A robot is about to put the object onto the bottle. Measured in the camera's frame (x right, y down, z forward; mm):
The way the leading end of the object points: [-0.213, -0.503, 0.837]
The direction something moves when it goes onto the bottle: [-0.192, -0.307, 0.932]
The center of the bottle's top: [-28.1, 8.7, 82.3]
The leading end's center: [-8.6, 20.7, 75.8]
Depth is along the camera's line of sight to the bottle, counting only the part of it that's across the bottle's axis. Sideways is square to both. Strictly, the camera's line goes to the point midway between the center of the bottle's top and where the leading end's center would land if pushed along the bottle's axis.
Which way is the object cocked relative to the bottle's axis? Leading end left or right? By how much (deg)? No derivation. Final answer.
left, 3°
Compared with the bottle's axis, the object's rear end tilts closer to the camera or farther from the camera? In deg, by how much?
farther, 12°
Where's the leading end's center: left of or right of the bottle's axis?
right
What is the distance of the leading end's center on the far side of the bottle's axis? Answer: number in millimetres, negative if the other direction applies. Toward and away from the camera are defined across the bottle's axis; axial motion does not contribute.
7.3
